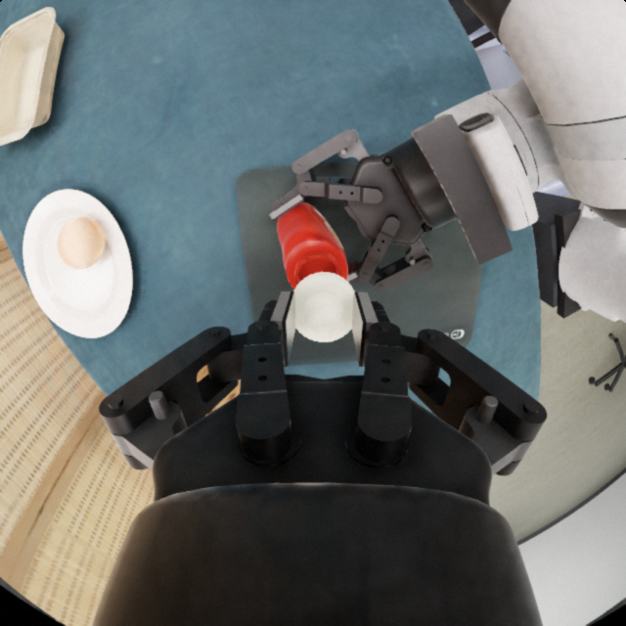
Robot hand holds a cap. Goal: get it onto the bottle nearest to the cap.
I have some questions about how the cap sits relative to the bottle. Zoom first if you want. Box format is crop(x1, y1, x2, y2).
crop(270, 230, 410, 370)
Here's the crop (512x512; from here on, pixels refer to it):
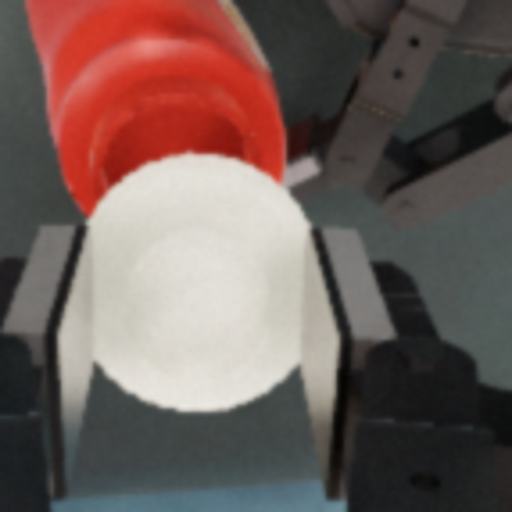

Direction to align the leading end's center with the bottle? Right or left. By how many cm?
Left, 0.02 cm

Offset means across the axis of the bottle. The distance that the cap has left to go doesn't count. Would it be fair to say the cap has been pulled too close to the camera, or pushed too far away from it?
pushed

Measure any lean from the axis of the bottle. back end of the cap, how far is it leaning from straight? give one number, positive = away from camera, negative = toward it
-14°

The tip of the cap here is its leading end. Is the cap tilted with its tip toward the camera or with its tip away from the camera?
It's tilted 14° with its tip away from the camera.

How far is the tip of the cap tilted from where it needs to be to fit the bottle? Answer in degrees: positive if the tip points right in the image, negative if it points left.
+2°
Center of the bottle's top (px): (177, 175)
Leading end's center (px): (198, 274)
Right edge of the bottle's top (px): (263, 158)
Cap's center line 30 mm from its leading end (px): (197, 318)
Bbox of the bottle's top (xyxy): [91, 91, 262, 254]
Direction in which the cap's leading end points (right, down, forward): [0.04, -0.22, 0.98]
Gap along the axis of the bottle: 2.19 cm
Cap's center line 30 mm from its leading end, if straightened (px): (215, 365)
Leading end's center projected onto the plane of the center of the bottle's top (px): (188, 224)
